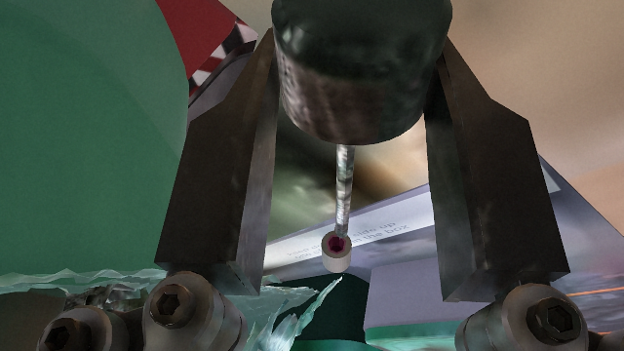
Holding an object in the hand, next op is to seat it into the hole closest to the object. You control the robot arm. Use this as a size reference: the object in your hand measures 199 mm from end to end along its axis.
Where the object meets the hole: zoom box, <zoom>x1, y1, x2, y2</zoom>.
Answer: <zoom>300, 170, 400, 270</zoom>
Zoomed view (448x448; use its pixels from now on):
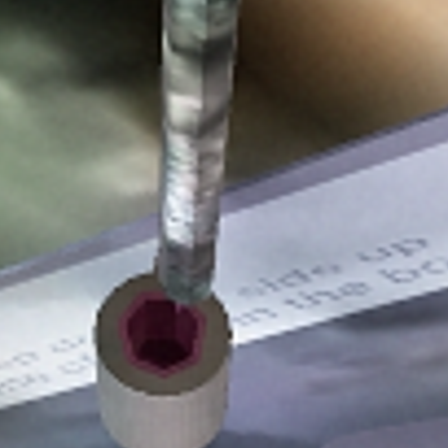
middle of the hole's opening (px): (162, 332)
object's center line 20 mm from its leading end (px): (191, 198)
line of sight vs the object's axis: 26°
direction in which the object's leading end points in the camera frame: [0.04, 0.56, 0.83]
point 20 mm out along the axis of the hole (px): (162, 259)
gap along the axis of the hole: 1.10 cm
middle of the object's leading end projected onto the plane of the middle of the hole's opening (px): (185, 320)
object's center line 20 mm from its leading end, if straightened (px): (188, 200)
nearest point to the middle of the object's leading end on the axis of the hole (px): (162, 293)
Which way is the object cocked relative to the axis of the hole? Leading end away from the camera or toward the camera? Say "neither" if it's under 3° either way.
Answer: neither
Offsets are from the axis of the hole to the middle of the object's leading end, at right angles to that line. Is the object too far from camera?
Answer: Yes
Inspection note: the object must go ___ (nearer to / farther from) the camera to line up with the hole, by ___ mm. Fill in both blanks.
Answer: Nearer to, 1.6 mm
